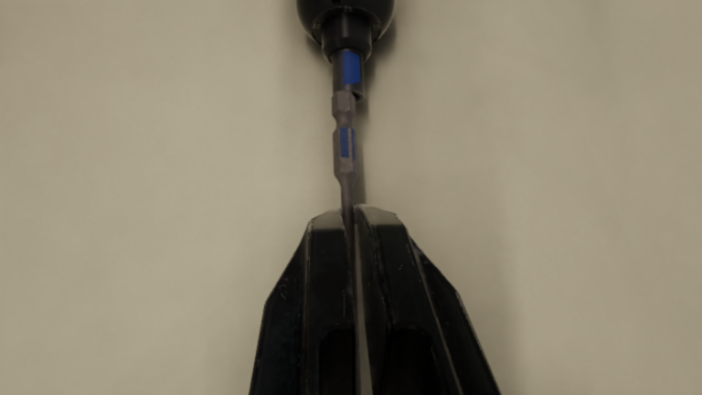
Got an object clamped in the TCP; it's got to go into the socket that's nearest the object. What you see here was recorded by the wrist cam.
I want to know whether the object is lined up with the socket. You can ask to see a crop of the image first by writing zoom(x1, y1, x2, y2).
zoom(250, 20, 420, 190)
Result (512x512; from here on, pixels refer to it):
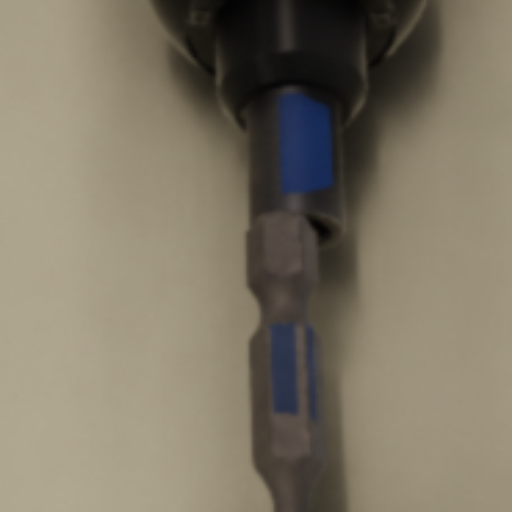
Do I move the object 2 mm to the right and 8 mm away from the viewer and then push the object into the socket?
No. Swing the object's tail end 2° away from the viewer, pivoting on its leading end. Then make that move, and slide it straight in.
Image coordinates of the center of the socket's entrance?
[297, 234]
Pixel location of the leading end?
[280, 223]
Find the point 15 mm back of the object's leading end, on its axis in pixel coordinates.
[286, 363]
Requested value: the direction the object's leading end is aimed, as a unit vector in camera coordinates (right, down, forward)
[-0.04, -0.97, 0.25]
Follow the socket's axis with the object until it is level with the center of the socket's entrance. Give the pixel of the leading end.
[279, 196]
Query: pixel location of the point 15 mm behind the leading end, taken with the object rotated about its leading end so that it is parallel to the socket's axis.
[285, 365]
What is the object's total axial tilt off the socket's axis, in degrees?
2
